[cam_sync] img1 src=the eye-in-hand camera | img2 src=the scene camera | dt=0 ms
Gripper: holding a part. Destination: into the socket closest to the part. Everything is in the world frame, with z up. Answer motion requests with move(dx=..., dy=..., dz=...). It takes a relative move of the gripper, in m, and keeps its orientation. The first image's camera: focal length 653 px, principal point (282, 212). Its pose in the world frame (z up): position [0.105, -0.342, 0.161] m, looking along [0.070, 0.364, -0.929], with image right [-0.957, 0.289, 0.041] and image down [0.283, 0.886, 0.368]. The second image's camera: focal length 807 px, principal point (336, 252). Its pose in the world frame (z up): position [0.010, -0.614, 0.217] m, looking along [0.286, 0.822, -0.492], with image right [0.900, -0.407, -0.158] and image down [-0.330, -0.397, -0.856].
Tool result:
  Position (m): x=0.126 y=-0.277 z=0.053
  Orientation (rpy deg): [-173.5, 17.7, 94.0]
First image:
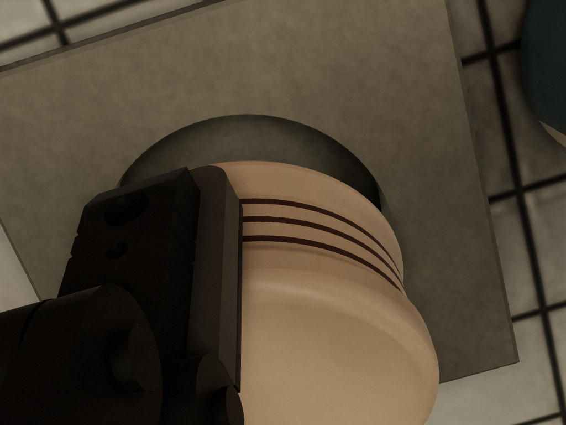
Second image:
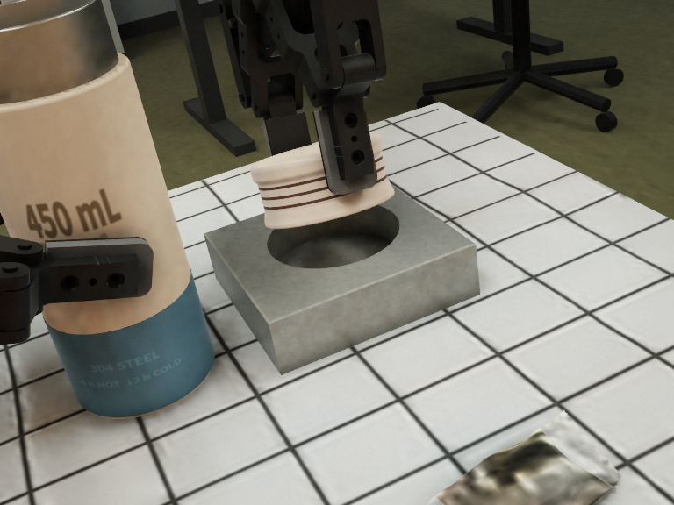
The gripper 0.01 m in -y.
move(dx=0.000, dy=-0.010, dz=0.000)
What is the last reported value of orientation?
[-173.5, 17.7, 94.0]
